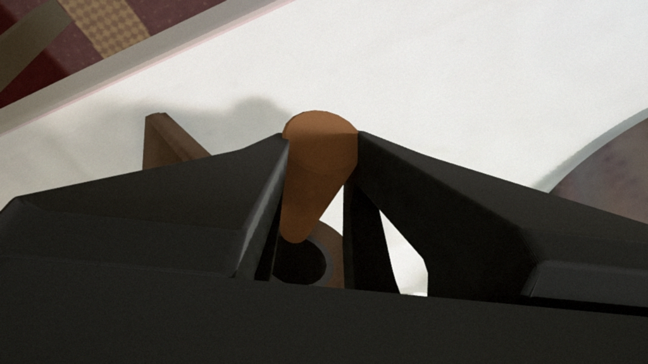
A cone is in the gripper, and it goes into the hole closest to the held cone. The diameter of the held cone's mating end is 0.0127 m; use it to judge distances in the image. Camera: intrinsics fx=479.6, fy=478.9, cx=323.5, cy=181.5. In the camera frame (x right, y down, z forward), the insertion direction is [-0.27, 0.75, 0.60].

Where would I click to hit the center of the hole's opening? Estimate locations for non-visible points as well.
(295, 259)

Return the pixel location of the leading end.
(293, 232)

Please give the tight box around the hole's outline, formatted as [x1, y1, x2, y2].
[263, 235, 326, 285]

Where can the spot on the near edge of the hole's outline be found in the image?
(287, 283)

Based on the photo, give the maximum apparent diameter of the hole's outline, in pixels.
65 px

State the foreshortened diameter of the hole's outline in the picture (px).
48 px

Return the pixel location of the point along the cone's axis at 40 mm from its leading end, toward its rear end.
(324, 139)

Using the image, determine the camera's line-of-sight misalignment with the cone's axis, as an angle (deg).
30 deg

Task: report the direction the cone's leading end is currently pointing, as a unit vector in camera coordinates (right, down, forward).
[-0.21, 0.57, 0.80]

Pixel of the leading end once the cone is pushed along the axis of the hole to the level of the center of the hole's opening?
(292, 235)

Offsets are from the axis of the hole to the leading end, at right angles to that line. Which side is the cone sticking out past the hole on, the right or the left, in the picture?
left

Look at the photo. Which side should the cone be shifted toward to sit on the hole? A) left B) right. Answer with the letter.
B

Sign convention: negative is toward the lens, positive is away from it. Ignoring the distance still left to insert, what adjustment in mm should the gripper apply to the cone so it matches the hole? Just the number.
-7.9

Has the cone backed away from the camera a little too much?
Yes

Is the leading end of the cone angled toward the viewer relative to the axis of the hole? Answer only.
No

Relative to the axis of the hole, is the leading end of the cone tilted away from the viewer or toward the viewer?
Away
